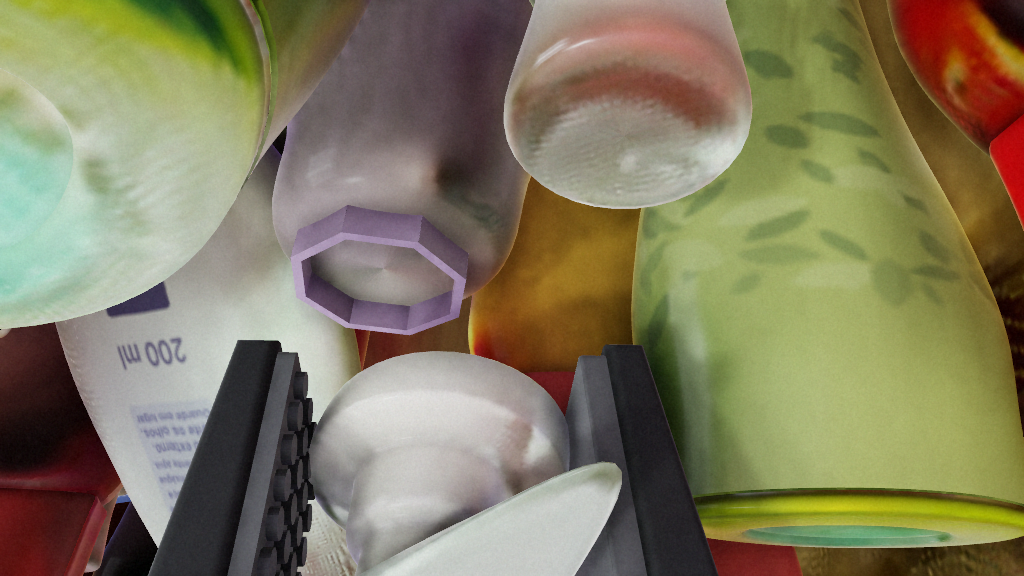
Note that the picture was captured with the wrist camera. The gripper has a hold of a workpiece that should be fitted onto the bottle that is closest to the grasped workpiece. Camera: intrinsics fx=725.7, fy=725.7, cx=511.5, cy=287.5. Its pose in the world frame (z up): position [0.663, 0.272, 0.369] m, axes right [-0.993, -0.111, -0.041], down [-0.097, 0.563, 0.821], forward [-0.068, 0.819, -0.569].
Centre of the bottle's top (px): [378, 288]
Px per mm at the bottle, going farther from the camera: 3.8
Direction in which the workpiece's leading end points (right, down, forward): [0.01, -0.58, 0.82]
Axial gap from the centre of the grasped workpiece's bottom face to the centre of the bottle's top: 23.3 mm
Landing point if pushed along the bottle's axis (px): [462, 288]
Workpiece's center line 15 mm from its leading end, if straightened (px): [435, 562]

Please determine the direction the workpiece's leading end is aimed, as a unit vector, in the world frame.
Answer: [-0.01, 0.35, -0.94]

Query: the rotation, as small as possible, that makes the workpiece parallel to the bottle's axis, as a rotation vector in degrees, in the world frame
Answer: [-20, 0, 0]

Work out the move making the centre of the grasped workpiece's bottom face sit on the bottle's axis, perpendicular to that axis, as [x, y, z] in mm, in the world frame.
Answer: [12.2, 2.1, 0.0]

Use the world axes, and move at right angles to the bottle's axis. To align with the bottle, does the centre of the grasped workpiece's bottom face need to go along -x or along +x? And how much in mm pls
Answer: +x, 12.2 mm

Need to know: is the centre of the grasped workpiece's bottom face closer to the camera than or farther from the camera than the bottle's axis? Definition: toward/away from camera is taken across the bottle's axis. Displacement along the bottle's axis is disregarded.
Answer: Closer

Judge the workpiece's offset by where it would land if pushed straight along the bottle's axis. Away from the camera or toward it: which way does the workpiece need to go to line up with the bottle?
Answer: away

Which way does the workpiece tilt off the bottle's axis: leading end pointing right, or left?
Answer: Right

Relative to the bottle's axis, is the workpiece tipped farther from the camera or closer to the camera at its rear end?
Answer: Closer

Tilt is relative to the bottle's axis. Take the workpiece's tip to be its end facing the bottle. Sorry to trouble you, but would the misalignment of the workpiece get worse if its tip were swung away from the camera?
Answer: Yes
